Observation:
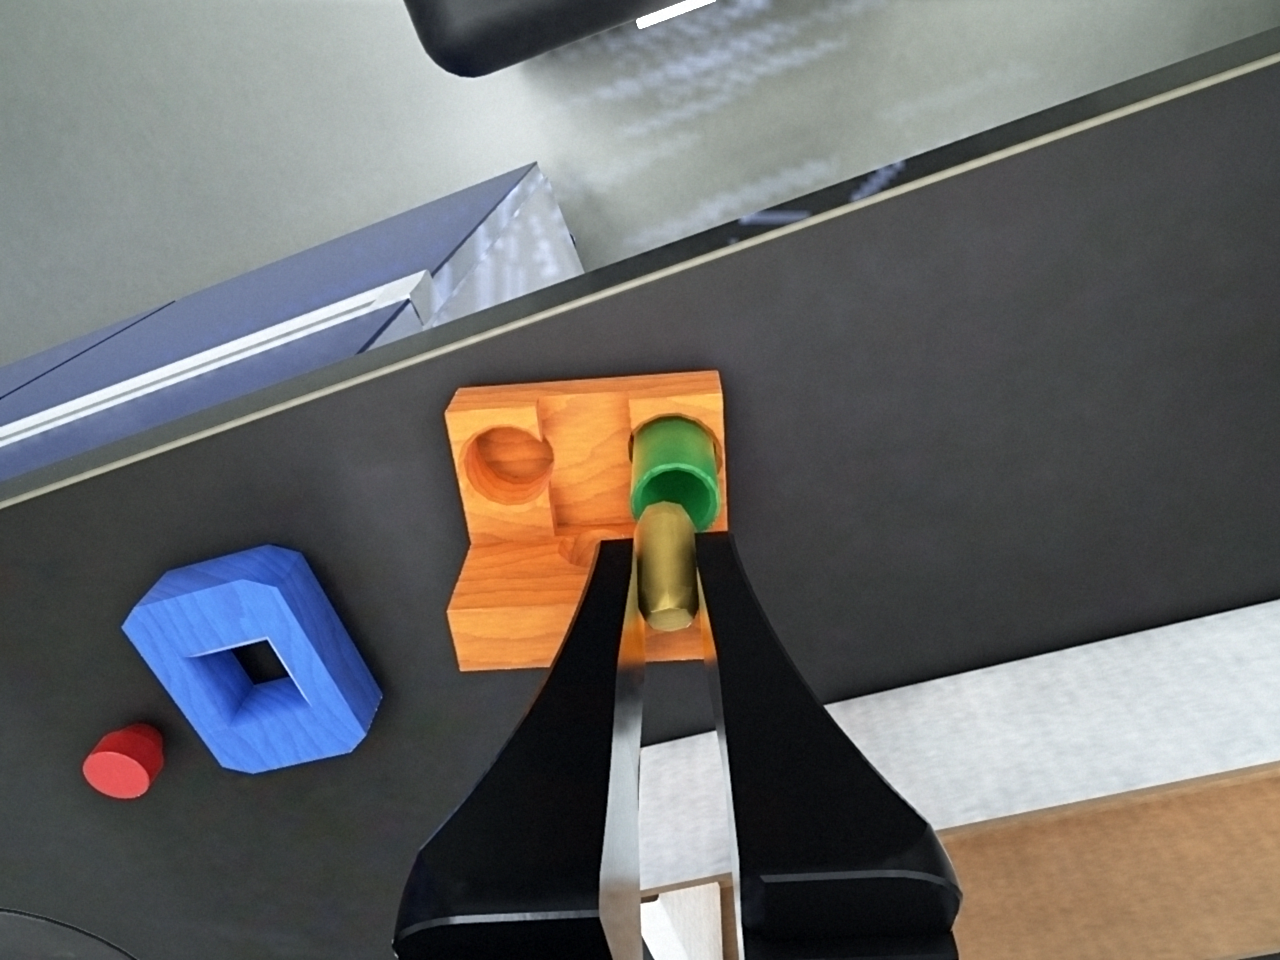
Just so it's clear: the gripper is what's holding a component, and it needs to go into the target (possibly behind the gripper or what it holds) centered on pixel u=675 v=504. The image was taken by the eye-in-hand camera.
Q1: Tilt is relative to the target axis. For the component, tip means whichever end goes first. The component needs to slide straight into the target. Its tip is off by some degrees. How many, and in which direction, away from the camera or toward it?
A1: 24 degrees, toward the camera.
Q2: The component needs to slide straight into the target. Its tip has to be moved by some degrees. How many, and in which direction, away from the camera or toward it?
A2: 24 degrees, away from the camera.
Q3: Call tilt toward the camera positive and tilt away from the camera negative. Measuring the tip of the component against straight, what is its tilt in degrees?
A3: +24°
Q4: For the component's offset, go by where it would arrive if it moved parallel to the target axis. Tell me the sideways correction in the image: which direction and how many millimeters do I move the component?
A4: Right, 2 mm
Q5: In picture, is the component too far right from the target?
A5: No
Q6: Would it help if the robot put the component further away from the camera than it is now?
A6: Yes
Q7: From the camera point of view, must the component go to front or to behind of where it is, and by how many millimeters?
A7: To behind, 2 mm
